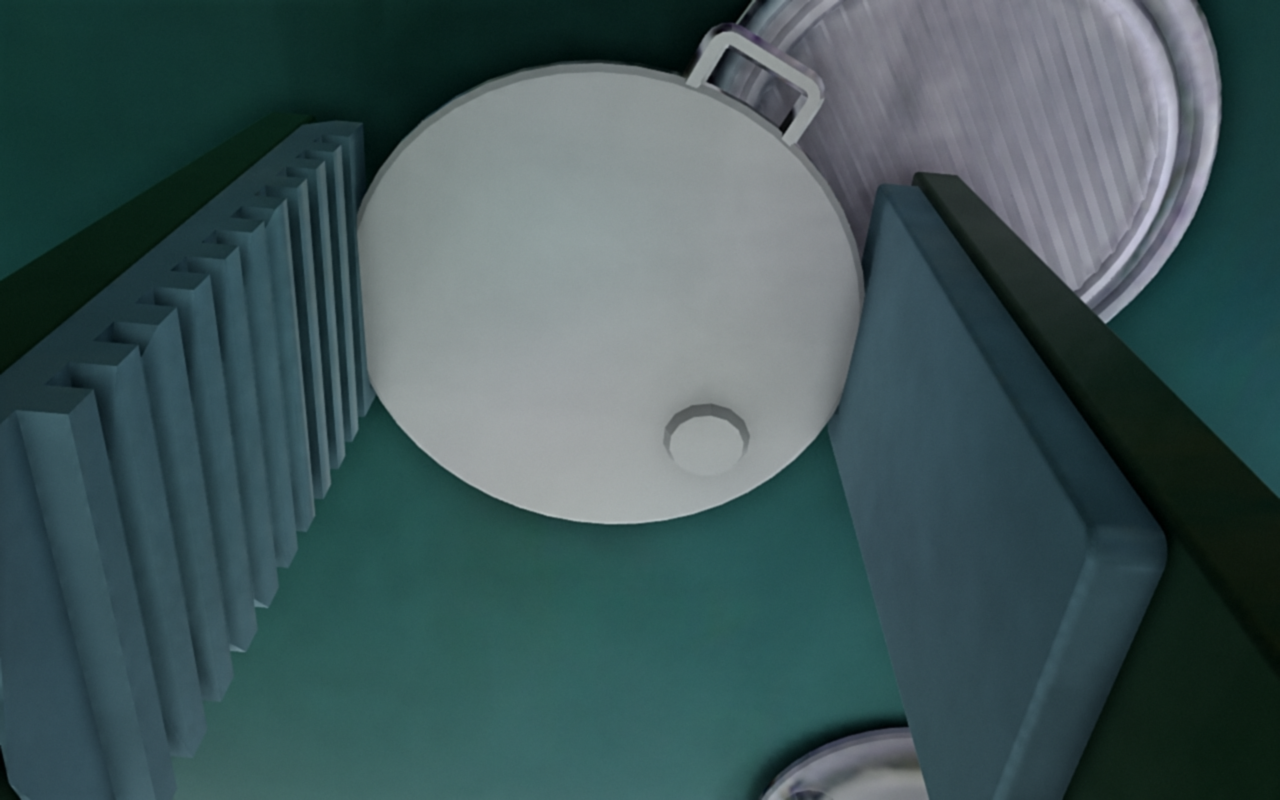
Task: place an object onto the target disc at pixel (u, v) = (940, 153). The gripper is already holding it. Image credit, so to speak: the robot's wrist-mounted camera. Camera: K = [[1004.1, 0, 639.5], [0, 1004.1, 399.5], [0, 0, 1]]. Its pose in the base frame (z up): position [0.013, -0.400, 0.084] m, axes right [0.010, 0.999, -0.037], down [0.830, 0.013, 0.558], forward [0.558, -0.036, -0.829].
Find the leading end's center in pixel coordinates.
(617, 297)
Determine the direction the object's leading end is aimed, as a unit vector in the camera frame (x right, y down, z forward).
[0.05, -0.55, 0.83]
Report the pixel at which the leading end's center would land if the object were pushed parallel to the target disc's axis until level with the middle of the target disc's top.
(621, 266)
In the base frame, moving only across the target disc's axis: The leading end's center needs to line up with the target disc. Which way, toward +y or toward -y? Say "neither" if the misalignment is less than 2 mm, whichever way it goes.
+y
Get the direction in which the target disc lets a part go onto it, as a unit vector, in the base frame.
[0.00, 0.00, -1.00]
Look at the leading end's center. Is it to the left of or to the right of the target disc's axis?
Left
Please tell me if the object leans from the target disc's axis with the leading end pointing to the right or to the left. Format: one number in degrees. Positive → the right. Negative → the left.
1
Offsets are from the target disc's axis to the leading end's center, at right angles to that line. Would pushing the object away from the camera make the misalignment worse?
Yes
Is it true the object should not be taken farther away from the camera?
Yes
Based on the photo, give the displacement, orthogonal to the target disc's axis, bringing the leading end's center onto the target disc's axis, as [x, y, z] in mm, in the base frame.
[-10.2, 25.7, 0.0]
